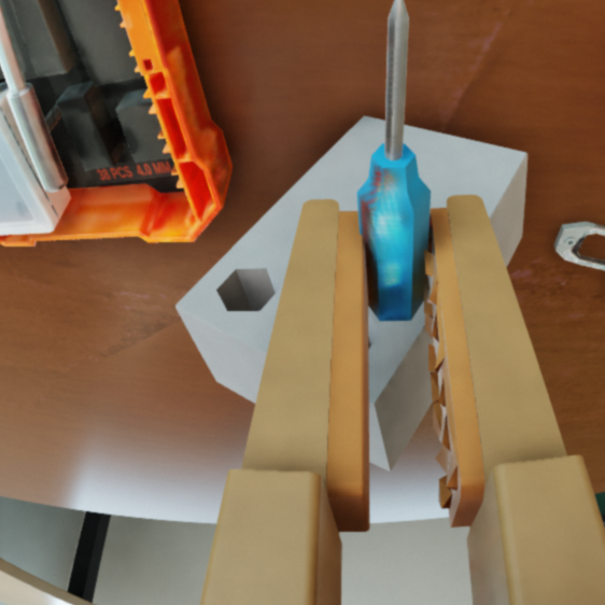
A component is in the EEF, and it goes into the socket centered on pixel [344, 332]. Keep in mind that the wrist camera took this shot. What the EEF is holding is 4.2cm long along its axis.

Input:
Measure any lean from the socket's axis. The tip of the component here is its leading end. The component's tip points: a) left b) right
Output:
a

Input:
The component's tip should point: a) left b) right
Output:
b

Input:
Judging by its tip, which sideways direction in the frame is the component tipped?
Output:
Left

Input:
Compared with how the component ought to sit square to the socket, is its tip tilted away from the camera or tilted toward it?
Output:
Away from the camera

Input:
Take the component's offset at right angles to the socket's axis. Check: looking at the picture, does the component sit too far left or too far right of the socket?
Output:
Too far right

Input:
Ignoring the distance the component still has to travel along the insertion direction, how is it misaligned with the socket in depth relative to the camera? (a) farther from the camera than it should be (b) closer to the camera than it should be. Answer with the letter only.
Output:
b

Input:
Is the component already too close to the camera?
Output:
Yes
